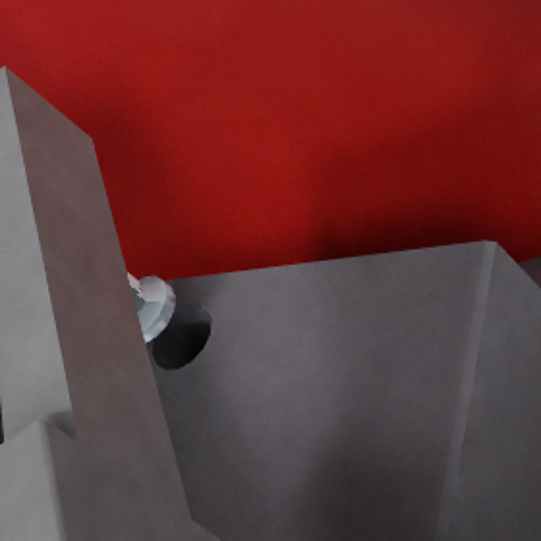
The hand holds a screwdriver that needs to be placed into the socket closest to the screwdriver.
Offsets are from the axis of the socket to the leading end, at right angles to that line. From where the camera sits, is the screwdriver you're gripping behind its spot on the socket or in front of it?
Behind
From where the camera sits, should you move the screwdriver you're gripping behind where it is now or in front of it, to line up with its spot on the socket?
In front
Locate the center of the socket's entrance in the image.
(181,336)
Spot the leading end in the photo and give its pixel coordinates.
(151,315)
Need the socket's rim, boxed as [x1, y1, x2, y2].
[153, 303, 211, 369]
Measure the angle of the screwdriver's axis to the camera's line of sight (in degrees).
52°
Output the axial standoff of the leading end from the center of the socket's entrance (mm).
2.7 mm
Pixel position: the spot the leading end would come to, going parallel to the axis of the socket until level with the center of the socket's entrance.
(167,328)
